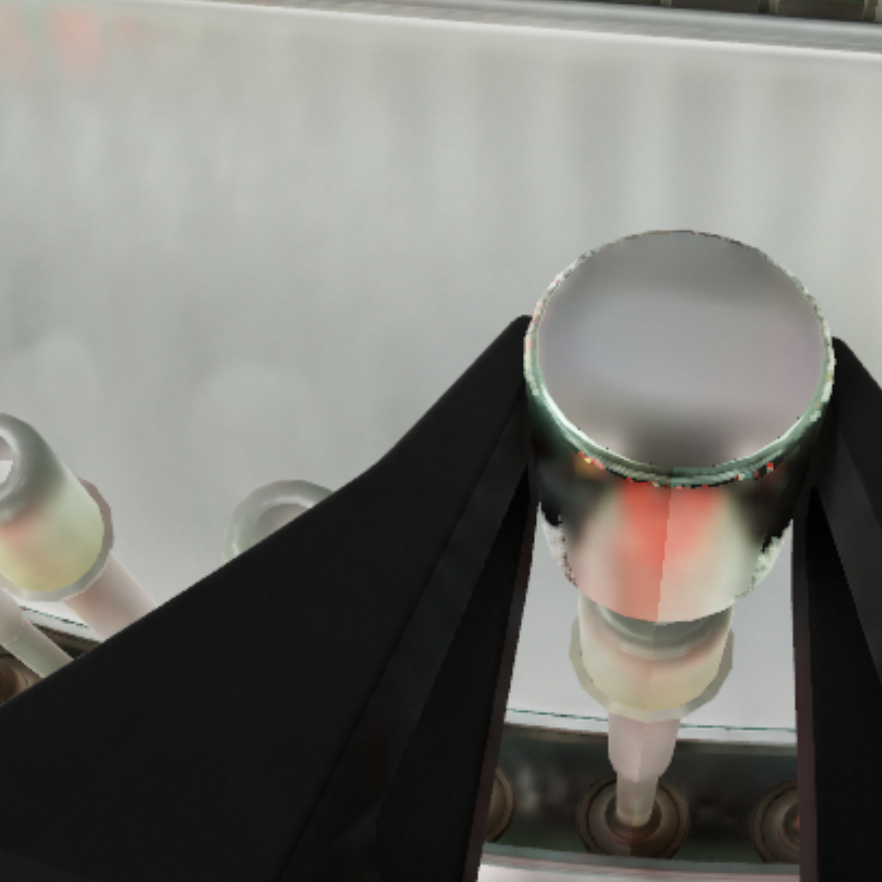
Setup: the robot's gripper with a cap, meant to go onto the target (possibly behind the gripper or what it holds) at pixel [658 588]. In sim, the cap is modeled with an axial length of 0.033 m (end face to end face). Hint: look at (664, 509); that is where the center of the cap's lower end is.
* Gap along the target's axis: 31 mm
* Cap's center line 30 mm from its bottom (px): (679, 356)
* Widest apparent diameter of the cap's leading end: 246 px
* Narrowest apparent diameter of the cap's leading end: 215 px
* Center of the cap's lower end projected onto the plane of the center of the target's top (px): (654, 603)
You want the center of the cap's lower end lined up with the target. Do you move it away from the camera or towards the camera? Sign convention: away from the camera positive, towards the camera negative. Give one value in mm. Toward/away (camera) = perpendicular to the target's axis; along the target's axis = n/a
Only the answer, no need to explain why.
2
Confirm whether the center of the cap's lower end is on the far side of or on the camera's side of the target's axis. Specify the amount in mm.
Camera's side, 2 mm
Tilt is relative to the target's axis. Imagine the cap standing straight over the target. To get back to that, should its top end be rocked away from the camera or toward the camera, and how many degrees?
Toward the camera, 2 degrees.
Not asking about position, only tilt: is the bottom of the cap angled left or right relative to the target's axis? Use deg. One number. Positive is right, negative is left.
0
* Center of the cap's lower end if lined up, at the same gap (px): (669, 491)
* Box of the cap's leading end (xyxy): [542, 406, 787, 622]
